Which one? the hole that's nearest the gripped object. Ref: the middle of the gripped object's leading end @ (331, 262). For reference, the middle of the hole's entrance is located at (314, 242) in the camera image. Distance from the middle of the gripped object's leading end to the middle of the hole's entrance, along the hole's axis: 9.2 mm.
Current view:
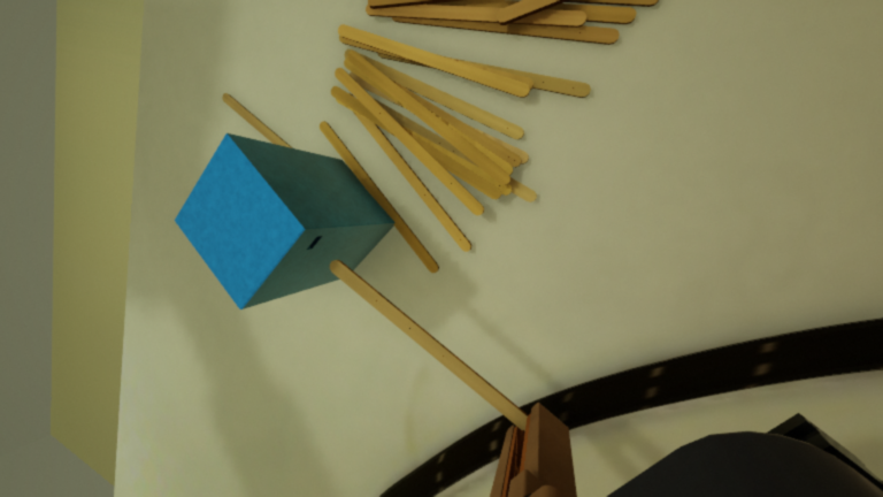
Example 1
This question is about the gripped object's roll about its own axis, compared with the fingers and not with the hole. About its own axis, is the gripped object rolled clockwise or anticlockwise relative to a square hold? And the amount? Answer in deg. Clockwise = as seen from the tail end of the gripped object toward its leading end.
Hard to tell from this view: probably between 27 degrees clockwise and 10 degrees anticlockwise. A closer look or another angle would help.
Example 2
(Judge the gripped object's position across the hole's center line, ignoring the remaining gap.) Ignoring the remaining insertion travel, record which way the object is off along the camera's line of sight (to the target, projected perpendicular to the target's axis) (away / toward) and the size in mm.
Away, 4.1 mm
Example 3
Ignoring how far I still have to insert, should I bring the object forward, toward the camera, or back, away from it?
I should bring it forward.
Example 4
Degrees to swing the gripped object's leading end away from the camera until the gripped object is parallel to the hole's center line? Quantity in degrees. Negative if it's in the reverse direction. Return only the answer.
0
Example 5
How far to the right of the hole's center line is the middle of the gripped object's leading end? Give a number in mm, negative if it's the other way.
+0.3
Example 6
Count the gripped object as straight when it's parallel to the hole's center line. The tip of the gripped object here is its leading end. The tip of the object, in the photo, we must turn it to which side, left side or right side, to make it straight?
right
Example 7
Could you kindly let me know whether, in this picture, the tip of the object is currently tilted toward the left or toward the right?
The tip is tilted toward the left.
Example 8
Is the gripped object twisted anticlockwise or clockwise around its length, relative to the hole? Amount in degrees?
Hard to tell from this view: probably between 21 degrees clockwise and 15 degrees anticlockwise. A closer look or another angle would help.
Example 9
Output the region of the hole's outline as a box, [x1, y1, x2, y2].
[306, 236, 322, 249]
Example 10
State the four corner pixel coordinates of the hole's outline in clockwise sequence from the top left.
(317, 236), (322, 236), (312, 248), (306, 249)
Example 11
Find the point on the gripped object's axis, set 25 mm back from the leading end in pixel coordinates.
(379, 302)
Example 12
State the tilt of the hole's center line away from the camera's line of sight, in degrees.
67
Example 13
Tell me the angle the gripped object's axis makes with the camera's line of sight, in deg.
72
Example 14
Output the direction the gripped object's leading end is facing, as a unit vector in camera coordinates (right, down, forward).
[-0.78, -0.62, 0.10]
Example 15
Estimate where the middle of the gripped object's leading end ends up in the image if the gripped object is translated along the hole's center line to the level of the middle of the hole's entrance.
(317, 245)
